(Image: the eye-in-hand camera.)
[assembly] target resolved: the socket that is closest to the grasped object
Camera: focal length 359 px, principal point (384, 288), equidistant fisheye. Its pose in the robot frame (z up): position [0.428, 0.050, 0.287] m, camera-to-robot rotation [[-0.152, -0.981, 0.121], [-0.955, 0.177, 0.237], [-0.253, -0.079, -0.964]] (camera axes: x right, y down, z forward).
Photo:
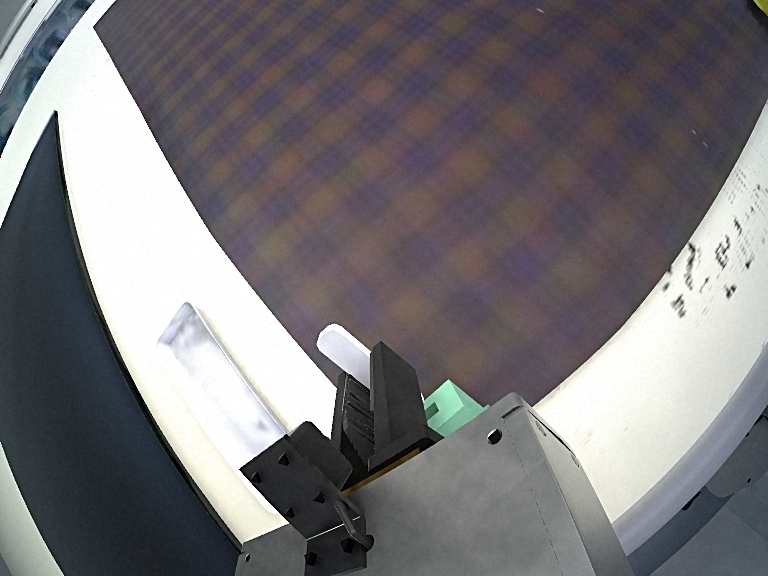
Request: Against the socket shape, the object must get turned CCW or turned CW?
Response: CCW
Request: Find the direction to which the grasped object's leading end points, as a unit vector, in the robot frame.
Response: [-0.72, -0.48, -0.51]
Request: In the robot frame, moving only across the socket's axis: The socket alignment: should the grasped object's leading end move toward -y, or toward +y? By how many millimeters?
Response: 0.3 mm +y
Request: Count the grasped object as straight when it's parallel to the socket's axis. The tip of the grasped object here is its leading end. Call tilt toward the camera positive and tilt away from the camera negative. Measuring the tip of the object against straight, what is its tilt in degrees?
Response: +4°
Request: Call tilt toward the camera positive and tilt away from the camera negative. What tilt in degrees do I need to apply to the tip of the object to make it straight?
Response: -4°
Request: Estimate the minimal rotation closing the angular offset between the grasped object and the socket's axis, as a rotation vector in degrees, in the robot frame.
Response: [2, -4, 0]
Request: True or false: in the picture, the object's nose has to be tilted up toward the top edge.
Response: True
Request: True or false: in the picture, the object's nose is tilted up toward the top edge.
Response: False
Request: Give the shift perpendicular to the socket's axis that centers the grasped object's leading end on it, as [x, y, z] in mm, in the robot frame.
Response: [-0.4, 0.3, 0.3]
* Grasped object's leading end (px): (417, 408)
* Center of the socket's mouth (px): (425, 415)
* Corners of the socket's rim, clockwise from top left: (413, 419), (434, 401), (439, 410), (416, 429)
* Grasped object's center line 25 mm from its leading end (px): (389, 386)
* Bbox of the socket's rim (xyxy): [413, 401, 439, 429]
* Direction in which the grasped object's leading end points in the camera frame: [0.70, 0.66, 0.29]
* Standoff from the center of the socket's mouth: 8.4 mm
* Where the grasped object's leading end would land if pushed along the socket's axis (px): (426, 414)
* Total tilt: 4°
